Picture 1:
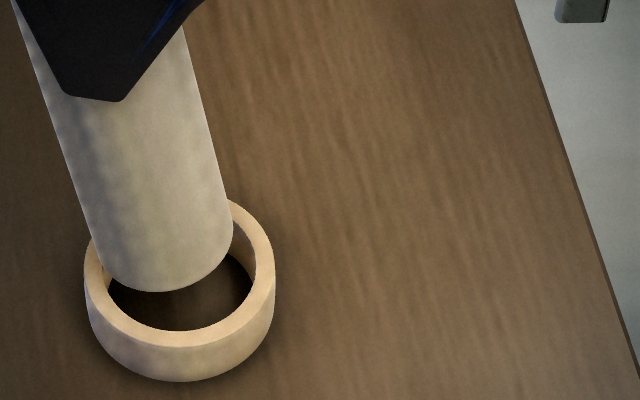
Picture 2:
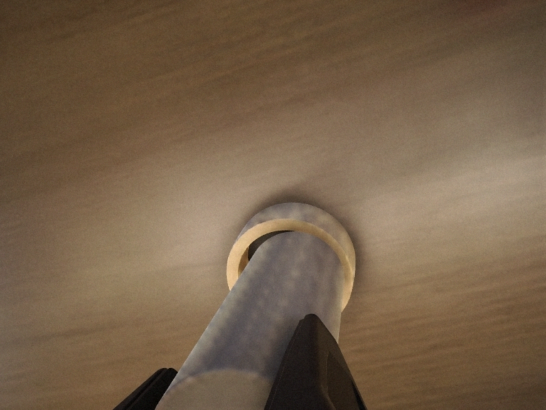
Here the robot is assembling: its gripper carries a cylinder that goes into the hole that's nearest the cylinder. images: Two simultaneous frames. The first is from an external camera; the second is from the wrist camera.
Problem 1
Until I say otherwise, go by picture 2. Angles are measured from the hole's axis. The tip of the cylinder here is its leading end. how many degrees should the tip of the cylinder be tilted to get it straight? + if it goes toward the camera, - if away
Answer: +9°

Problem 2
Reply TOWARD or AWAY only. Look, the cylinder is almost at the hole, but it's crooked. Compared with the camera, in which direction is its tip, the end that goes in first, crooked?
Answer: AWAY

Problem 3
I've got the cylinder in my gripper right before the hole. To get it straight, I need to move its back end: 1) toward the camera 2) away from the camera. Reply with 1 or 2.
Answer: 2

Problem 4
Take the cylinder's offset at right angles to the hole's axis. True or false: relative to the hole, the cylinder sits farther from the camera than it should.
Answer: False

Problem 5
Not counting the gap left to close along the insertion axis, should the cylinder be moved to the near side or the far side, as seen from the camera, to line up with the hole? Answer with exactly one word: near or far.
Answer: far

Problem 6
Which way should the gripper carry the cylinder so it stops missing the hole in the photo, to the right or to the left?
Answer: It should carry it to the left.
